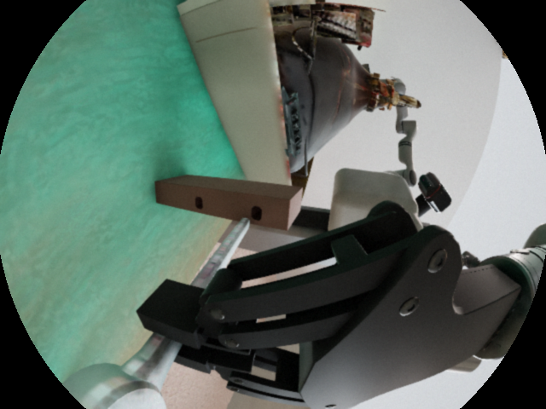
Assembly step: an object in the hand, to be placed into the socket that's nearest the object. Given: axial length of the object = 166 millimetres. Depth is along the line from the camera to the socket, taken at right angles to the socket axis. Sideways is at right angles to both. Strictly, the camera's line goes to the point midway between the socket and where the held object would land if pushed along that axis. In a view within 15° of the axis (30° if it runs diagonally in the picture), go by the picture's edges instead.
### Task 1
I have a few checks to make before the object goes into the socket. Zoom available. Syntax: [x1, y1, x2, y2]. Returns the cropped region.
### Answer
[190, 170, 290, 270]
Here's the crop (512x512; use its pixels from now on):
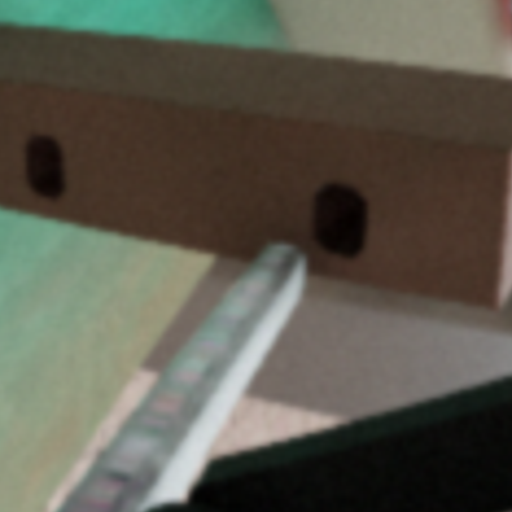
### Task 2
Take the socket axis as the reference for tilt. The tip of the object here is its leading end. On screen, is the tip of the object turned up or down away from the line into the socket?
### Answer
up
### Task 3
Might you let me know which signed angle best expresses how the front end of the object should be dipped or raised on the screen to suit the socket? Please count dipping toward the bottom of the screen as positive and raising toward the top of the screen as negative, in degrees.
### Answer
+7°
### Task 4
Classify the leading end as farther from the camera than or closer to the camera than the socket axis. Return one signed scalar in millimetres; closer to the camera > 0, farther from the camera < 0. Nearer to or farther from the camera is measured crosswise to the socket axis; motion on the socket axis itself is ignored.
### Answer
-11.2
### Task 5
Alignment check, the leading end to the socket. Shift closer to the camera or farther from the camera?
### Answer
Closer
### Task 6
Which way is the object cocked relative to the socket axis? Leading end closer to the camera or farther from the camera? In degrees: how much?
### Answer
11 degrees farther
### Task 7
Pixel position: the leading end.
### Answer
(283, 270)
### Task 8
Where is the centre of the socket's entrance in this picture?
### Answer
(338, 220)
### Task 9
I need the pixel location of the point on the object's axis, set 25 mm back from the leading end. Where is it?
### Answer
(242, 331)
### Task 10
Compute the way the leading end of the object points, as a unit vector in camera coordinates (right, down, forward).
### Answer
[0.09, -0.24, 0.97]
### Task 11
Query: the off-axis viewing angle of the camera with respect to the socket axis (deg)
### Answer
29
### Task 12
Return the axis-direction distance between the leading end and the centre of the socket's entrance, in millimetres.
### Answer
3.8
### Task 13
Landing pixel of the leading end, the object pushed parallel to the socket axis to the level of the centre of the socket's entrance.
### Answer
(294, 262)
